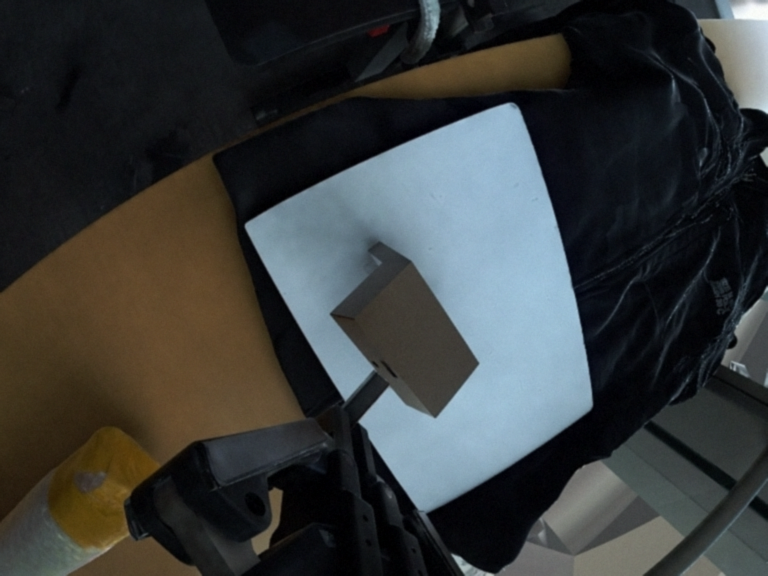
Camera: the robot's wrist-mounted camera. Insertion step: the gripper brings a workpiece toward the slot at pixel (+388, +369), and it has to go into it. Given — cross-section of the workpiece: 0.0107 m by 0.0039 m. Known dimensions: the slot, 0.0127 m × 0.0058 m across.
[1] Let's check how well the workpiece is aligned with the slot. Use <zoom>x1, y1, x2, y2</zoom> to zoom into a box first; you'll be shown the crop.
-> <zoom>320, 350, 430, 460</zoom>
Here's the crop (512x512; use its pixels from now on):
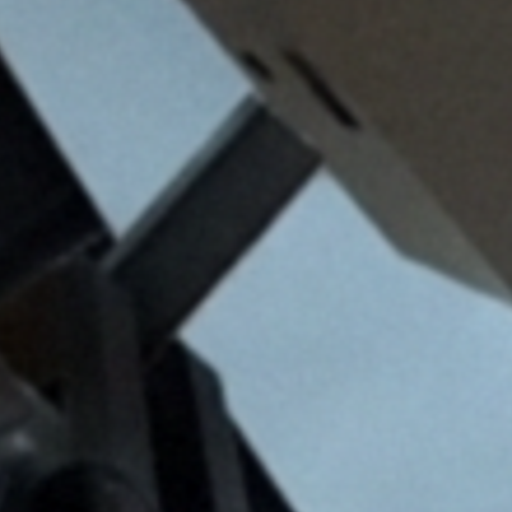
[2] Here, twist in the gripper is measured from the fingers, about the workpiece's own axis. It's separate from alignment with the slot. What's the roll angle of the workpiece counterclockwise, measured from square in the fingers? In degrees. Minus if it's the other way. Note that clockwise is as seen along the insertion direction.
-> 27
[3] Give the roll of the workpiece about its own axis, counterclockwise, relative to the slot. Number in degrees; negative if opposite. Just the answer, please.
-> 32
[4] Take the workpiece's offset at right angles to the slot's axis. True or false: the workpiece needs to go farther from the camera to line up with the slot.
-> True
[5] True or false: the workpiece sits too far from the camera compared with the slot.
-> False
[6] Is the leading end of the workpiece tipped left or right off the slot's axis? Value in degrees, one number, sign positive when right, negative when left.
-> -2
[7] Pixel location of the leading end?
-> (291, 123)
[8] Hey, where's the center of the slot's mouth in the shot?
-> (320, 89)
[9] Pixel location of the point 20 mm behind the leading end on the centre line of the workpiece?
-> (164, 269)
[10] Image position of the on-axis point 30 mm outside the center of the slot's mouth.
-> (127, 297)
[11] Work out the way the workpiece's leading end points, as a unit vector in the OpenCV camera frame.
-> [0.63, -0.67, 0.39]
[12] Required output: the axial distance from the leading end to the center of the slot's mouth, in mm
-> 6 mm
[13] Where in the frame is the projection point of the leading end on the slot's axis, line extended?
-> (283, 129)
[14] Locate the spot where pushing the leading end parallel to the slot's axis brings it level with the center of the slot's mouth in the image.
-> (328, 82)
